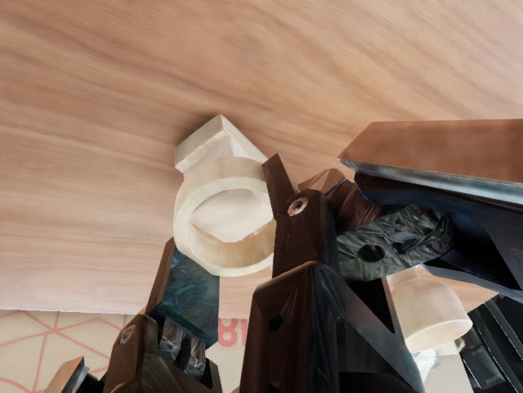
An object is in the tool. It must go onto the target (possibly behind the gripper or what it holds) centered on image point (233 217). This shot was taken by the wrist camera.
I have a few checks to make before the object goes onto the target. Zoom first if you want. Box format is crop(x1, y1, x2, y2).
crop(120, 70, 330, 280)
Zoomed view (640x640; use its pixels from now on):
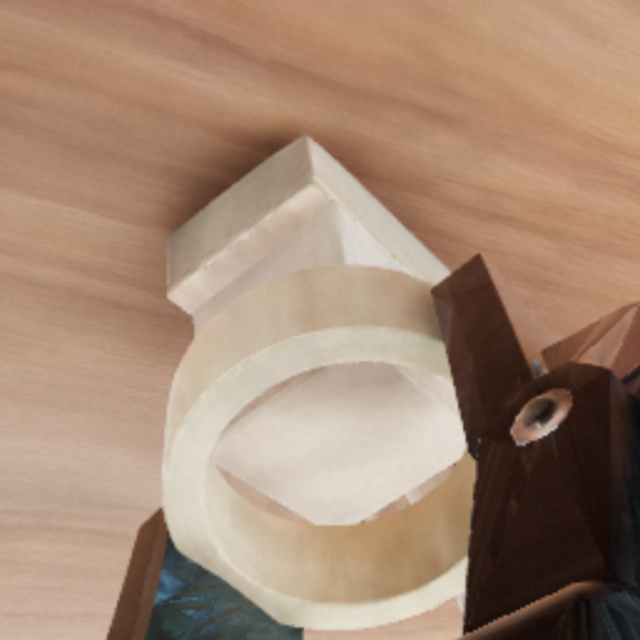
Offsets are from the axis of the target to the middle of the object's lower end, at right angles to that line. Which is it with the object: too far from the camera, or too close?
Too close to the camera, 14.5 mm.
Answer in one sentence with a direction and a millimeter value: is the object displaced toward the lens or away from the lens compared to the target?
It is displaced 14.5 mm toward the lens.
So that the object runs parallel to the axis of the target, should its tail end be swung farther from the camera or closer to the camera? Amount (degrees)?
Farther, 13°
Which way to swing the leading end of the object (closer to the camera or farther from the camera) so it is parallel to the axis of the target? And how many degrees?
Closer, 13°
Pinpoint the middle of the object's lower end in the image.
(342, 416)
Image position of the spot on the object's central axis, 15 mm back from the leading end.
(356, 492)
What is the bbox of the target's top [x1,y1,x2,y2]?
[193, 337, 490, 540]
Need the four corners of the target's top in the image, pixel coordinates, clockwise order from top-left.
(193, 455), (359, 337), (490, 442), (336, 540)
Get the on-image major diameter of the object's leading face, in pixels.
341 px
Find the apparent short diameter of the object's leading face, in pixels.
282 px
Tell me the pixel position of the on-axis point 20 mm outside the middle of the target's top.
(368, 570)
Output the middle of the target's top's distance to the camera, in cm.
13.9 cm
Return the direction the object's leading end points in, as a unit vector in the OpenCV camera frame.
[-0.17, -0.52, 0.84]
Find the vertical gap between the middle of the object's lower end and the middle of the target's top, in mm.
7.5 mm
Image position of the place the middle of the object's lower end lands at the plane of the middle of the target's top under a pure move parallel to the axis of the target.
(334, 373)
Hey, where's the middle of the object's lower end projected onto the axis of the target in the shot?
(354, 491)
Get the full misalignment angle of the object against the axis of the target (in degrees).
13°
